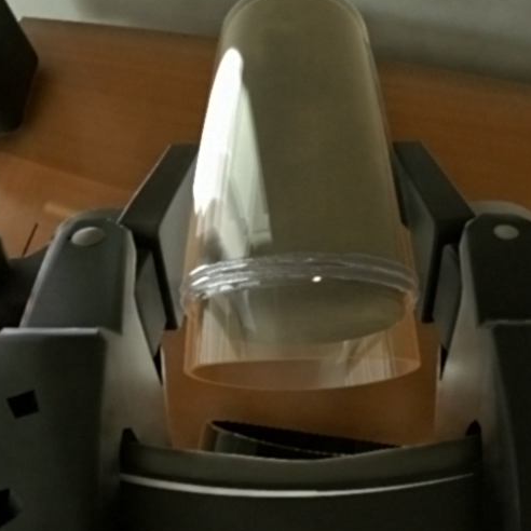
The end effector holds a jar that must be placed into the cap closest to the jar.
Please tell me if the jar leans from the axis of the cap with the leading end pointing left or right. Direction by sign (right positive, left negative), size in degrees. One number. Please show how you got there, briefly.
Leading end at (302, 377)
50 mm back along its center line: (296, 148)
If it were straight, that would be at (341, 138)
The difference has a component of 44.7 px left
At about 4.51 px/mm, that's 44.7 / 4.51 = 9.9 mm
Its tail end leans asin(9.9 / 50) = 11° that way, so its leading end points right
Answer: 11
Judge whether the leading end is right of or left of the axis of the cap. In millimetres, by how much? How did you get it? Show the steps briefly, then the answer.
Leading end at (302, 377), cap at (312, 440)
Gap along the axis ≈ 12.7 mm
Pushed straight in, it lands at (289, 447)
Its miss has a component of 21.7 px left
Scale that way ≈ 5.45 px/mm
Offset = 21.7 / 5.45 = 4.0 mm
Answer: left, 4.0 mm
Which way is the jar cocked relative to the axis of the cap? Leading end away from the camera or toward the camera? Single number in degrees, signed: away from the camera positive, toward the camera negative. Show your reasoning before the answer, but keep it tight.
If it were straight, the jar would be seen about 93° from end-on
It's seen about 98° from end-on
Its tail end leans 98 - 93 = 5° away from the camera, so its leading end points toward the camera
Answer: -5
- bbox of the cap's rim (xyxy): [210, 420, 416, 456]
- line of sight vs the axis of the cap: 85 deg
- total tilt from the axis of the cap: 12 deg
